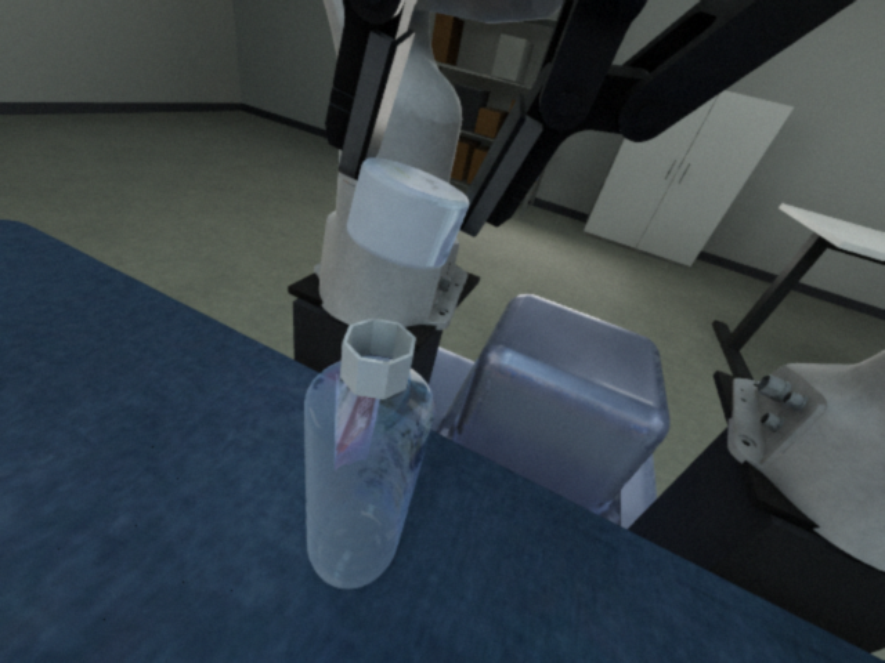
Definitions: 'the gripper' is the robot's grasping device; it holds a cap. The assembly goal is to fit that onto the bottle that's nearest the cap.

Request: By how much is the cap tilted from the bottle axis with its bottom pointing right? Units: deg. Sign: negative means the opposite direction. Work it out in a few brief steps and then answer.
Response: Bottom at (397, 245)
20 mm back along its center line: (417, 184)
If it were straight, that would be at (406, 181)
The difference has a component of 11.1 px right
At about 3.45 px/mm, that's 11.1 / 3.45 = 3.2 mm
Its rear end leans asin(3.2 / 20) = 9° that way, so its bottom points left
Answer: -9
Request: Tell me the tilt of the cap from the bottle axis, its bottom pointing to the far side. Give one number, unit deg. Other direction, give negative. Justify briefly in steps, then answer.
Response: If it were straight, the cap would be seen about 66° from end-on
It's seen about 70° from end-on
Its rear end leans 70 - 66 = 4° to the far side, so its bottom points to the near side
Answer: -4
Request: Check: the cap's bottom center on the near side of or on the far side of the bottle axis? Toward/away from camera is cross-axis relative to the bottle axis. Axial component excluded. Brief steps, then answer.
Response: Bottom at (397, 245), bottle at (380, 339)
Gap along the axis ≈ 36.9 mm
Pushed straight on, it lands at (383, 335)
Its miss has a component of 4.2 px to the far side
Scale that way ≈ 1.63 px/mm
Offset = 4.2 / 1.63 = 2.6 mm
Answer: far side
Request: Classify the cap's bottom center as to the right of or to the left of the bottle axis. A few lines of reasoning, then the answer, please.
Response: Bottom at (397, 245), bottle at (380, 339)
Gap along the axis ≈ 36.9 mm
Pushed straight on, it lands at (383, 335)
Its miss has a component of 3.0 px right
Scale that way ≈ 2.71 px/mm
Offset = 3.0 / 2.71 = 1.1 mm
Answer: right
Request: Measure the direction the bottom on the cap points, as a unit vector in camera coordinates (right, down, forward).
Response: [-0.36, 0.79, 0.50]
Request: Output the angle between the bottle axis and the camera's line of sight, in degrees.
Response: 52°
